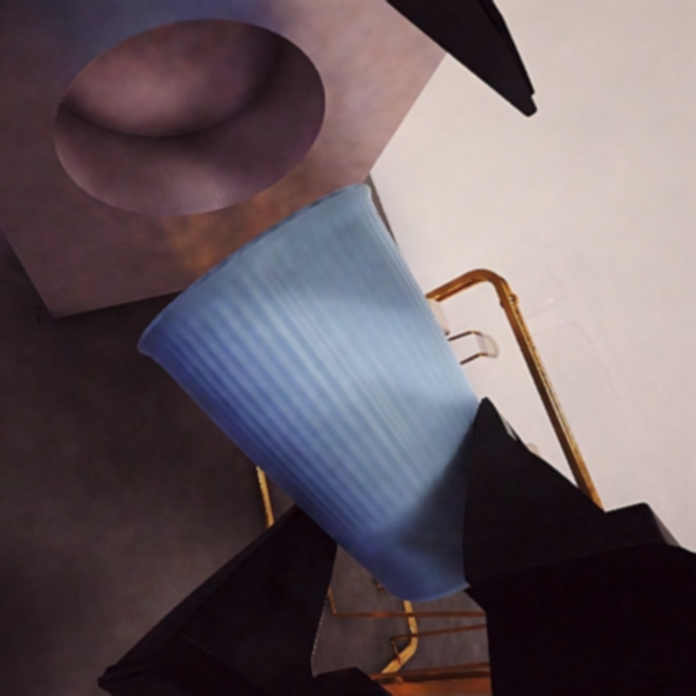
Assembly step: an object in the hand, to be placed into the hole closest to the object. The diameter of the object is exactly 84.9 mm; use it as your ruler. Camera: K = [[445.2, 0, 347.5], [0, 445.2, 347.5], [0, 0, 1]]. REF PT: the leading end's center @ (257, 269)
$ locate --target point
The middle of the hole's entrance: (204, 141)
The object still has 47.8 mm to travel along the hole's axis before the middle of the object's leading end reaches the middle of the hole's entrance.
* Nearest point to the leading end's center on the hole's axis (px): (254, 270)
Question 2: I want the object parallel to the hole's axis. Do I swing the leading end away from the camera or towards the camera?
Away
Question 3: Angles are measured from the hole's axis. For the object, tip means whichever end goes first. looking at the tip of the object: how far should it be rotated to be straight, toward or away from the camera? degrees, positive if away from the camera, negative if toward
+13°
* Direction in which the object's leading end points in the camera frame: [-0.58, -0.80, -0.11]
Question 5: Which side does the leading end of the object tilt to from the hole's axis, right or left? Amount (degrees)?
15° left
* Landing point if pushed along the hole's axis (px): (207, 140)
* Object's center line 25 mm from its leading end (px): (304, 333)
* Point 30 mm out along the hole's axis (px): (235, 220)
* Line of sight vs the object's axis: 82°
